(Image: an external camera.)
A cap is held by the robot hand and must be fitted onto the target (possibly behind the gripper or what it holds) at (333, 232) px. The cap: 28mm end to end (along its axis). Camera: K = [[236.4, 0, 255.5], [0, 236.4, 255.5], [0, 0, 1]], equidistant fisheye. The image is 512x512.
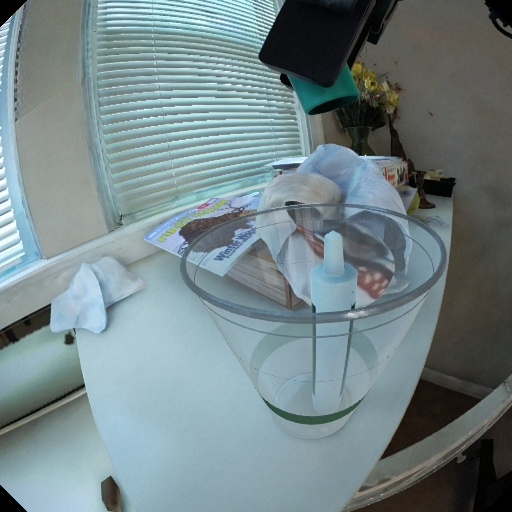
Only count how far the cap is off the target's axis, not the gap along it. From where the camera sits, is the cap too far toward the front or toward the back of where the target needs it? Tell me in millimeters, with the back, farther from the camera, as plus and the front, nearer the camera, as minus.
-2 mm
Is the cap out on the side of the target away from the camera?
No
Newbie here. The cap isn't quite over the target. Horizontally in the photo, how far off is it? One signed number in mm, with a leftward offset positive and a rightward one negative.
-3 mm
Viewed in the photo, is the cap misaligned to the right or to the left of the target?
Right
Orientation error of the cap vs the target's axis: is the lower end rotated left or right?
Right
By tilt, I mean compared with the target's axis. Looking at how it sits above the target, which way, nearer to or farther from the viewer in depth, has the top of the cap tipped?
Away from the viewer
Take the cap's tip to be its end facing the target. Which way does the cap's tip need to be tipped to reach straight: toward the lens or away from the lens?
Away from the lens, by 4°.
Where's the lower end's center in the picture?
[333, 106]
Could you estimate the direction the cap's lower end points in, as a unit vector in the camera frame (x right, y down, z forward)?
[0.32, 0.91, 0.25]
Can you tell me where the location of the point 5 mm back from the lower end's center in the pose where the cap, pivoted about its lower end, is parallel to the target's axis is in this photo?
[330, 91]
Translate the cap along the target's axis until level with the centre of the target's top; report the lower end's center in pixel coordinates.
[342, 234]
